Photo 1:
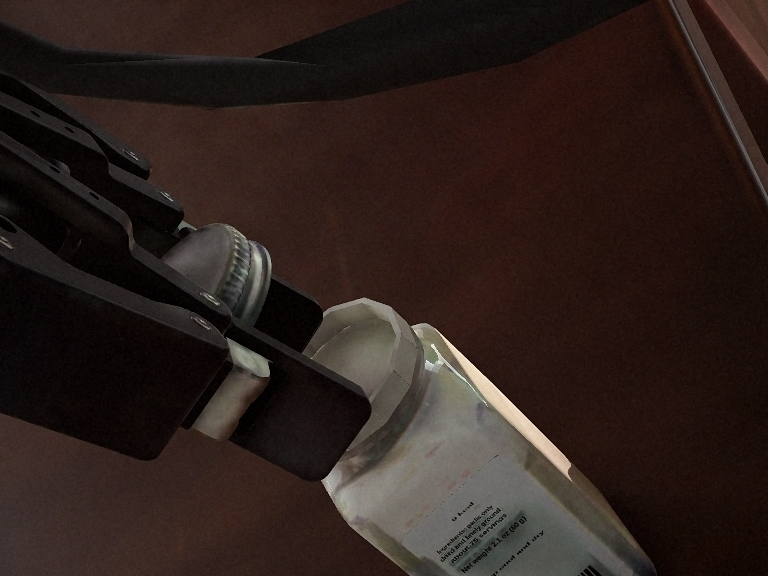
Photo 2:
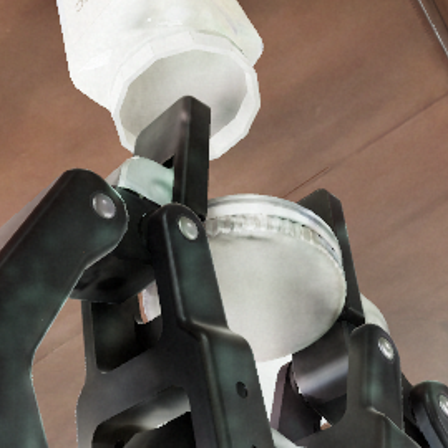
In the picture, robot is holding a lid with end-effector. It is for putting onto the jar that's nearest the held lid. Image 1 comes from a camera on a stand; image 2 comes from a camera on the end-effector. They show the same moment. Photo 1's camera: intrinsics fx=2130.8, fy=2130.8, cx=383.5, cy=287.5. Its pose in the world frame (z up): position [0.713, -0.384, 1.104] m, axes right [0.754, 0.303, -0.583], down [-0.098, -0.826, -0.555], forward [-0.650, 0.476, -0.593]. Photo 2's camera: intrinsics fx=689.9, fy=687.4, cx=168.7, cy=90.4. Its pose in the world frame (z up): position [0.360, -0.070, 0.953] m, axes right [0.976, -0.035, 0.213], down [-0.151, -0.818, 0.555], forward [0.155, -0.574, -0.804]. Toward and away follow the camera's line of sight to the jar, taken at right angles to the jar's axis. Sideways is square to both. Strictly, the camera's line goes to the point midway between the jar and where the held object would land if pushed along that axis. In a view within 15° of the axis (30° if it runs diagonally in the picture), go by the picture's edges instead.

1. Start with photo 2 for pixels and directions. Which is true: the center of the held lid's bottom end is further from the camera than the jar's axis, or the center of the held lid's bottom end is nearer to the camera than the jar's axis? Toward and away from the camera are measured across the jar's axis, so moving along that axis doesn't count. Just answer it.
Further
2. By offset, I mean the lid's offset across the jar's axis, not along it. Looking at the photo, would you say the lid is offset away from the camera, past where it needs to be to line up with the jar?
Yes
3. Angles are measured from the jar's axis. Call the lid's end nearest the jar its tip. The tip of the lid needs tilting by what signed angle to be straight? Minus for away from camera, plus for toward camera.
+6°
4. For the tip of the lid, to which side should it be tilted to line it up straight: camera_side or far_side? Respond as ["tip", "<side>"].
["tip", "camera_side"]
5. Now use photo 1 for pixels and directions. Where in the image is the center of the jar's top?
(331, 368)
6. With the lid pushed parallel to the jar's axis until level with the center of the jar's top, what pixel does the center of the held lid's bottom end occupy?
(314, 429)
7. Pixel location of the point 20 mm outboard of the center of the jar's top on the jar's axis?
(276, 320)
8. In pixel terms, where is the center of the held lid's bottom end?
(201, 332)
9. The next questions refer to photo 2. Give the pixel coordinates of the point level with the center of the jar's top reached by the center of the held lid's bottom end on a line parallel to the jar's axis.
(196, 156)
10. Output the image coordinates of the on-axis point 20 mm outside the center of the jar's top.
(208, 159)
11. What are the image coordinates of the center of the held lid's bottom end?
(239, 268)
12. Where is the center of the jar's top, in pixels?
(188, 109)
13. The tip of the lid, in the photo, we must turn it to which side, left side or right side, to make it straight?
left
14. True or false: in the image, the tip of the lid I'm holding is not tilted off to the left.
True
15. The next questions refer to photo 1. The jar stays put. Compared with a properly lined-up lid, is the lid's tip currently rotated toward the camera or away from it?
The tip is rotated 11° toward the camera.
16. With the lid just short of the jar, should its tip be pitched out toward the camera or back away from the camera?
Back away from the camera
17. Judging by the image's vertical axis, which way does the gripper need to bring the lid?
Up
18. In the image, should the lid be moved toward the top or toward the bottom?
Top
